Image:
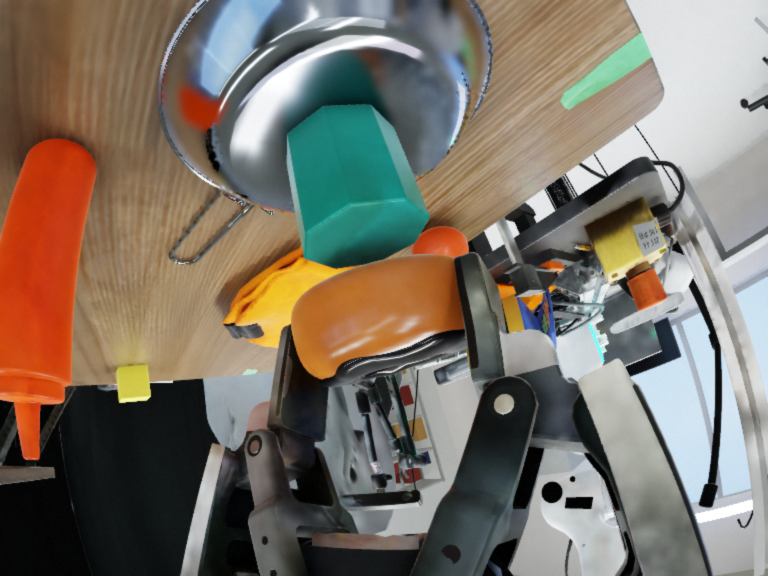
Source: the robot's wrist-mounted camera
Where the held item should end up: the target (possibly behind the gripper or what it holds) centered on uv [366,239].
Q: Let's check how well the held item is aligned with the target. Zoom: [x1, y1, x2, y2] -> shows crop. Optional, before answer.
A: [260, 150, 540, 430]
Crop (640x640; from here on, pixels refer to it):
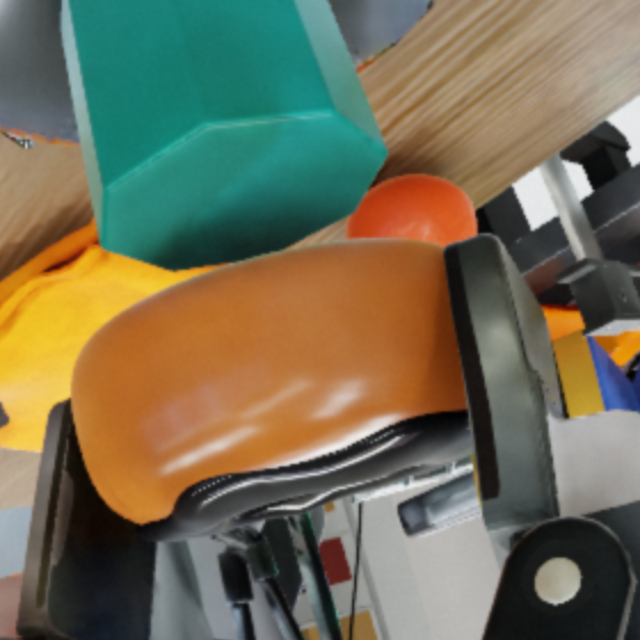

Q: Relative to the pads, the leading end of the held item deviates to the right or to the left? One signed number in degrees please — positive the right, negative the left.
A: 0

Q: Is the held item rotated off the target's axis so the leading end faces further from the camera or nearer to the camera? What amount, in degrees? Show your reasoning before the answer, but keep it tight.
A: Leading end at (267, 309)
20 mm back along its center line: (302, 444)
If it were straight, that would be at (305, 441)
The difference has a component of 2.2 px further from the camera
At about 1.3 px/mm, that's 2.2 / 1.3 = 1.7 mm
Its tail end leans asin(1.7 / 20) = 5° that way, so its leading end points nearer to the camera
=> 5° nearer

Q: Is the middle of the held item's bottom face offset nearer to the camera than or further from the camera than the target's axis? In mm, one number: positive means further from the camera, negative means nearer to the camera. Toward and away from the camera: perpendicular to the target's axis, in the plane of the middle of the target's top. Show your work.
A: Leading end at (267, 309), target at (242, 203)
Gap along the axis ≈ 9.7 mm
Pushed straight on, it lands at (250, 249)
Its miss has a component of 46.1 px further from the camera
Scale that way ≈ 3.11 px/mm
Offset = 46.1 / 3.11 = 14.8 mm
=> 14.8

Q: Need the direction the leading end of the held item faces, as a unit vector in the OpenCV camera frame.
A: [-0.24, -0.94, 0.25]

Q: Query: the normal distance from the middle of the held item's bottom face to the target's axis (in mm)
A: 14.8
